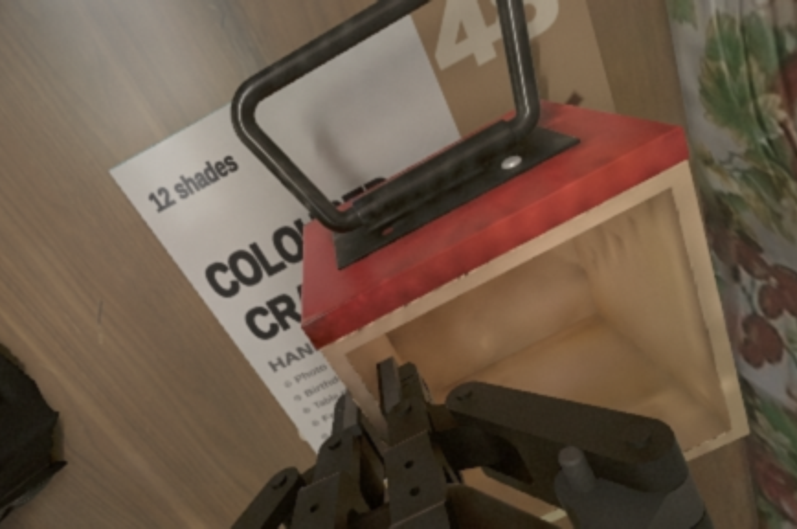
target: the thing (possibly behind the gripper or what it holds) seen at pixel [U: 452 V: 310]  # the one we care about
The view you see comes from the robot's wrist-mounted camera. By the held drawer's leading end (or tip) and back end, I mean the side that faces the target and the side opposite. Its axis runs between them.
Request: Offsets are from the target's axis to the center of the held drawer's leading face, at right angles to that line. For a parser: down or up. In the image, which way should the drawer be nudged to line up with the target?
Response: down
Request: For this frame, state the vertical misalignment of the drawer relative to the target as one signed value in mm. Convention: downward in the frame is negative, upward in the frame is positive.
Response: +25.3 mm
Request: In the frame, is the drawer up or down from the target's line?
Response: It's up from the line in the frame.
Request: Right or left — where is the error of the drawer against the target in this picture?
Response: Right
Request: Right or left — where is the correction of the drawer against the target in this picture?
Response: Left
